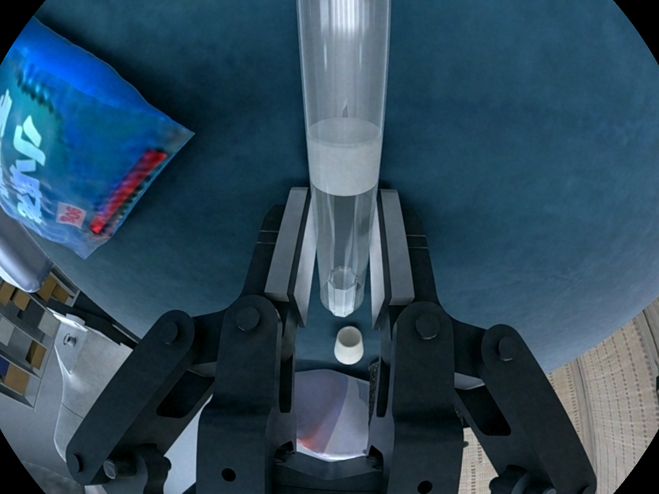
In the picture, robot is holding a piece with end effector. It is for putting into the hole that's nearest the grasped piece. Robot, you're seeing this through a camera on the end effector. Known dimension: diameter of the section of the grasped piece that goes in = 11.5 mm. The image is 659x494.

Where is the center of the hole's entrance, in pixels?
(349, 336)
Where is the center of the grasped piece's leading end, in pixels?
(341, 305)
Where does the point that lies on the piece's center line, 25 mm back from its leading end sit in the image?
(342, 276)
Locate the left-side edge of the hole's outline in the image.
(338, 336)
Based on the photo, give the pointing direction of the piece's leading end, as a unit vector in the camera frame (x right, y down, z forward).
[0.03, 0.66, 0.75]
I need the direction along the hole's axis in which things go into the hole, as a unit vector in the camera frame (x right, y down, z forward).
[0.05, 0.66, 0.75]
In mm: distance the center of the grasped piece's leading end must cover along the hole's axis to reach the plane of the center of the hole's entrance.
34.3 mm
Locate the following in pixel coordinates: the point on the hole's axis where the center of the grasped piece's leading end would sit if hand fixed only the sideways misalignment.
(350, 310)
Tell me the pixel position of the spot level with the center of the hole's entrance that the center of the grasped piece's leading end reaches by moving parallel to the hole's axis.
(342, 333)
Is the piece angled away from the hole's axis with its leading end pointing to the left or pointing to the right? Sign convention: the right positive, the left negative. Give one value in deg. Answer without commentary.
-1
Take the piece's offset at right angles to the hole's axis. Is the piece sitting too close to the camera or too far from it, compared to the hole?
Too far
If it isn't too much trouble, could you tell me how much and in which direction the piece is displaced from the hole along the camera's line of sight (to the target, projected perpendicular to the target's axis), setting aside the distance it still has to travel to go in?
2.4 mm away from the camera
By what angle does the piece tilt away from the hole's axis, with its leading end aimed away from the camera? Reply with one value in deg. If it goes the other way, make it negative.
1
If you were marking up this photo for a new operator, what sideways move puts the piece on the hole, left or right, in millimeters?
Right, 4.2 mm
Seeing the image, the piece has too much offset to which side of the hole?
The left
